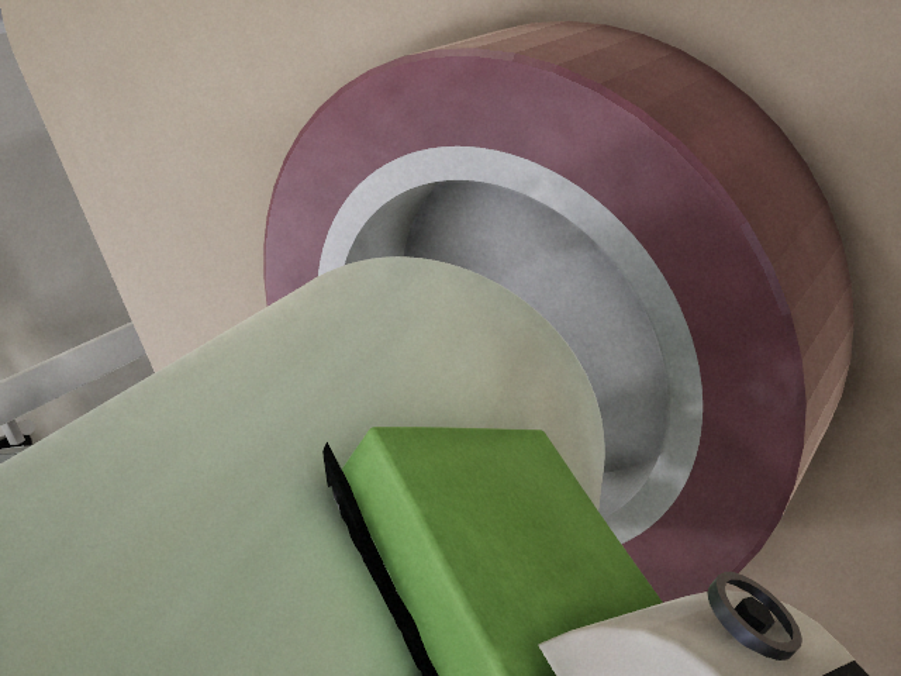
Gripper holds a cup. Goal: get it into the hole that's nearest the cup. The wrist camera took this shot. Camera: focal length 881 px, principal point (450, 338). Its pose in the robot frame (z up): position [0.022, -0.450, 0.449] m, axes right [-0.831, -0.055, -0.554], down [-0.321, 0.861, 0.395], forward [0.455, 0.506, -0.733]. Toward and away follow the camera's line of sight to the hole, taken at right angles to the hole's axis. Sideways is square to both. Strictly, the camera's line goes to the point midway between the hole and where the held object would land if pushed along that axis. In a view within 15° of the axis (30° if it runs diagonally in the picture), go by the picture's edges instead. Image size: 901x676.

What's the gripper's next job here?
Tilt the cup's tail end 10 deg toward the top of the picture and 15 deg away from the viewer, pivoting on its leading end. Move the cup 4.4 mm toward the viewer. Then guide it straight in.
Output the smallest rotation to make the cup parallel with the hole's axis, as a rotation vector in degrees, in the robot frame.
[-6, 17, 0]
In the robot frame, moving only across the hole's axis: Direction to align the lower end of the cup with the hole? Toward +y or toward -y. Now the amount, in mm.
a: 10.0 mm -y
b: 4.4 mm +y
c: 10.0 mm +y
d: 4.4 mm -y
d
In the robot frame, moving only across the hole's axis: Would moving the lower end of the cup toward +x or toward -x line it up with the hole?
-x
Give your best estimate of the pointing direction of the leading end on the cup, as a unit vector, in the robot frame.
[0.29, 0.09, -0.95]
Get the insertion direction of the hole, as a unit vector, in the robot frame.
[0.00, 0.00, -1.00]
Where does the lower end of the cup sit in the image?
(422, 427)
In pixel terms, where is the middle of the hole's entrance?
(485, 366)
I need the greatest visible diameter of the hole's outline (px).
385 px
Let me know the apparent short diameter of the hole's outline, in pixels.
286 px
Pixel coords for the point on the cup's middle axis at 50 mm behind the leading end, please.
(303, 610)
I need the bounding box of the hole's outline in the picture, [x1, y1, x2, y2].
[338, 180, 667, 530]
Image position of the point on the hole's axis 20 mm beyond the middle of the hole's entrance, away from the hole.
(425, 414)
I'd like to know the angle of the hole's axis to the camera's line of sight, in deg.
42 deg
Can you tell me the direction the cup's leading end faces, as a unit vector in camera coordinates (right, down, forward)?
[0.28, -0.39, 0.88]
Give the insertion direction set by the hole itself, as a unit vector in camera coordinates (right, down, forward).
[0.55, -0.40, 0.73]
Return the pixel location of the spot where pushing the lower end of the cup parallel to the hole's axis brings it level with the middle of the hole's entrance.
(477, 383)
